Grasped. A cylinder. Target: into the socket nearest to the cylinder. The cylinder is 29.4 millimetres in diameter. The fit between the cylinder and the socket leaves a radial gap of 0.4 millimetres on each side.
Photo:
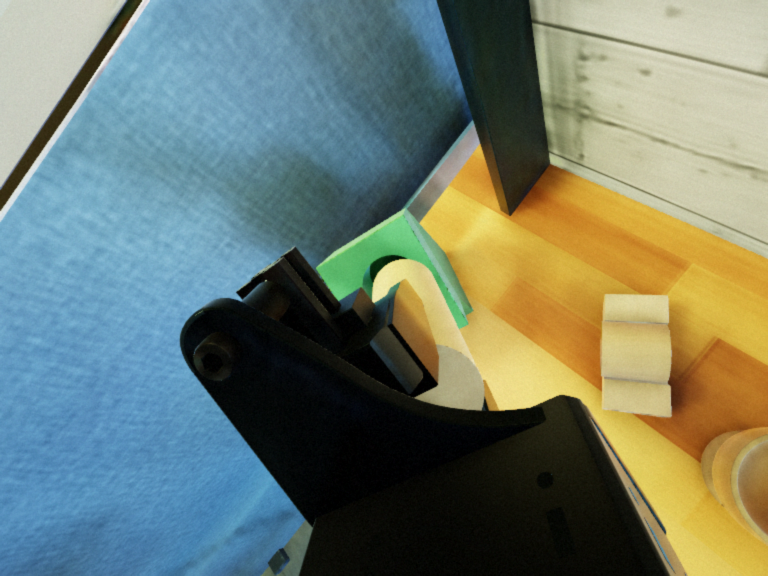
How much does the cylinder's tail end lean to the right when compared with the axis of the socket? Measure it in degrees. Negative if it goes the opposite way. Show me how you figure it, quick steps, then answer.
Leading end at (404, 290)
50 mm back along its center line: (413, 334)
If it were straight, that would be at (400, 328)
The difference has a component of 12.5 px to the right
At about 2.94 px/mm, that's 12.5 / 2.94 = 4.3 mm
Its tail end leans asin(4.3 / 50) = 5° that way, so its leading end points to the left
Answer: +5
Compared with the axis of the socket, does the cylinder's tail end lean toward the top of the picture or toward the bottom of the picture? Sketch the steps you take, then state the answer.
Leading end at (404, 290)
50 mm back along its center line: (413, 334)
If it were straight, that would be at (400, 328)
The difference has a component of 5.2 px toward the bottom of the picture
At about 2.75 px/mm, that's 5.2 / 2.75 = 1.9 mm
Its tail end leans asin(1.9 / 50) = 2° that way, so its leading end points toward the top of the picture
Answer: down
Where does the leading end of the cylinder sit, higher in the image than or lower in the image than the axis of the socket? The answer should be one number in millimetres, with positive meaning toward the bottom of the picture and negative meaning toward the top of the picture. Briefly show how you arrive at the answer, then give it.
Leading end at (404, 290), socket at (393, 285)
Gap along the axis ≈ 11.9 mm
Pushed straight in, it lands at (405, 283)
Its miss has a component of 1.9 px toward the top of the picture
Scale that way ≈ 1.98 px/mm
Offset = 1.9 / 1.98 = 1.0 mm
Answer: -1.0
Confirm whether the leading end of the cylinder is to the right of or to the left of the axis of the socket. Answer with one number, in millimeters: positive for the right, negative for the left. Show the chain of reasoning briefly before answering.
Leading end at (404, 290), socket at (393, 285)
Gap along the axis ≈ 11.9 mm
Pushed straight in, it lands at (405, 283)
Its miss has a component of 12.1 px to the right
Scale that way ≈ 2.04 px/mm
Offset = 12.1 / 2.04 = 5.9 mm
Answer: +5.9
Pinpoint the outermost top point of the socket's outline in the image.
(393, 255)
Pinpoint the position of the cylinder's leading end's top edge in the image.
(405, 259)
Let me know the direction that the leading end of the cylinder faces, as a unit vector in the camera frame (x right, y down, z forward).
[-0.01, -0.29, 0.96]
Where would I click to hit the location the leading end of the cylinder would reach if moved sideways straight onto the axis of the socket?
(391, 291)
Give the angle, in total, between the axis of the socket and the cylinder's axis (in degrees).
5
